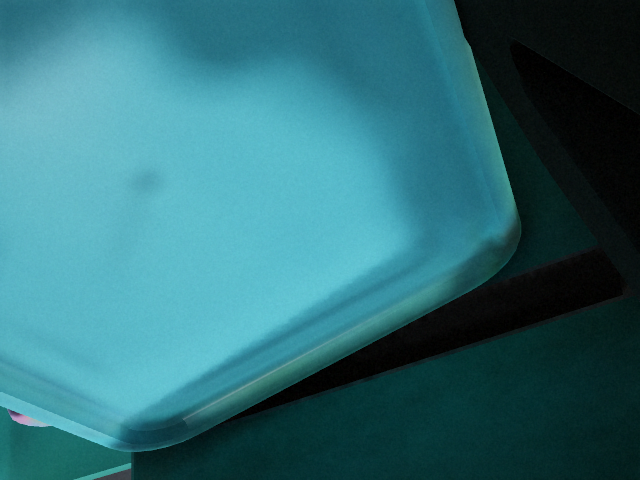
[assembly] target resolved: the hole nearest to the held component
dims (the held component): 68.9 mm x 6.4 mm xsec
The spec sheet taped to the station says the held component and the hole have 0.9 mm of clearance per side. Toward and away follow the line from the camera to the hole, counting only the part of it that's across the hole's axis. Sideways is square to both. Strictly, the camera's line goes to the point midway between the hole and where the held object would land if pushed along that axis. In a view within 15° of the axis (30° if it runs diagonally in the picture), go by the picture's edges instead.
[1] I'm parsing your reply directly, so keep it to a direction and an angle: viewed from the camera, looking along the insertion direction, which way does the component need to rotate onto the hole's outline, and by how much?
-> clockwise 12°
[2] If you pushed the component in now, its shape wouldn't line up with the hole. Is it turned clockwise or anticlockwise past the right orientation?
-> It's turned anticlockwise past it.
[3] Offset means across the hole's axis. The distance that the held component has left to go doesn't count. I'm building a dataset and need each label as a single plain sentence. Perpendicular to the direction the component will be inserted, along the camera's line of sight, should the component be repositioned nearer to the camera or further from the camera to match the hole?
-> It should be repositioned nearer to the camera.
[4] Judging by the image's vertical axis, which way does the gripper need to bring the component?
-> Up
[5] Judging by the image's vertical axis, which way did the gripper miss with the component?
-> Down
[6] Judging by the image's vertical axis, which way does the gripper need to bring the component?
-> Up
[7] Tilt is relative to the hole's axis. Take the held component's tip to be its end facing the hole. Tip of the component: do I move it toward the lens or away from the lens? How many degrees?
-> Toward the lens, 4°
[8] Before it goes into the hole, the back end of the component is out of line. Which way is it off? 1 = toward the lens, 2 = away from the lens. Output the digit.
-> 1
